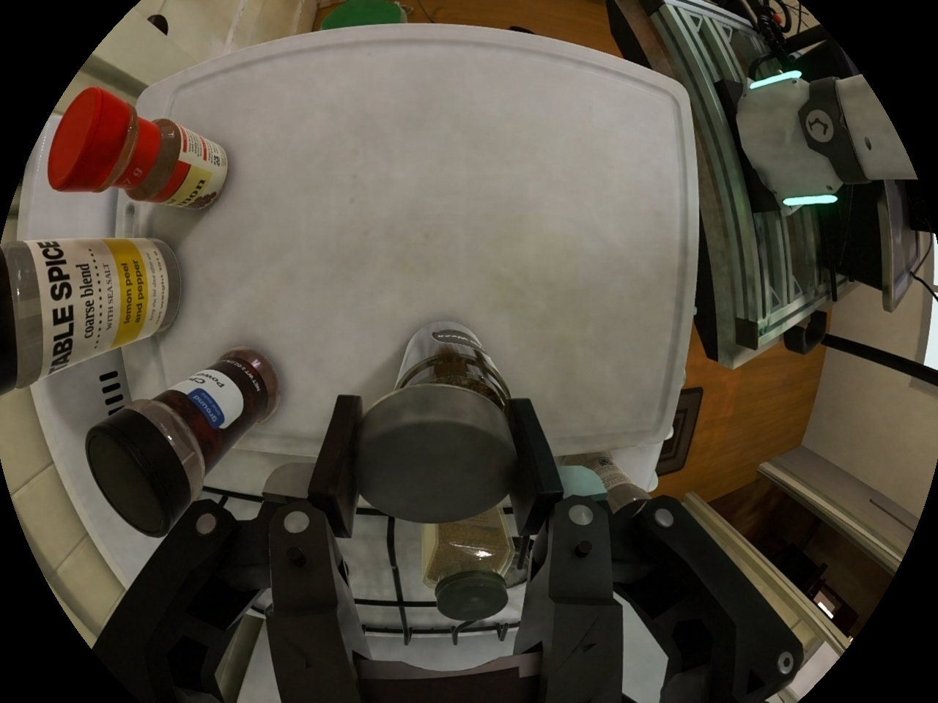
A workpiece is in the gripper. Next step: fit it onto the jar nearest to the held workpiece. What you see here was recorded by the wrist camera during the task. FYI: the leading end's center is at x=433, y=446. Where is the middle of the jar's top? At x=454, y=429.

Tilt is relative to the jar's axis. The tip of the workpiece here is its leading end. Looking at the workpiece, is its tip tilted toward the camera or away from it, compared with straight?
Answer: toward

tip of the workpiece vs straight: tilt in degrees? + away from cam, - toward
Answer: -15.6°
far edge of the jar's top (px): x=458, y=479
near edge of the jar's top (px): x=450, y=370
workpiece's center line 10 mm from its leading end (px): x=434, y=472
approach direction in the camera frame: [-0.11, -0.24, 0.96]
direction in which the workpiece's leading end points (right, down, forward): [-0.10, -0.49, 0.86]
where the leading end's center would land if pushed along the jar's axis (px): x=433, y=430
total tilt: 15.6°
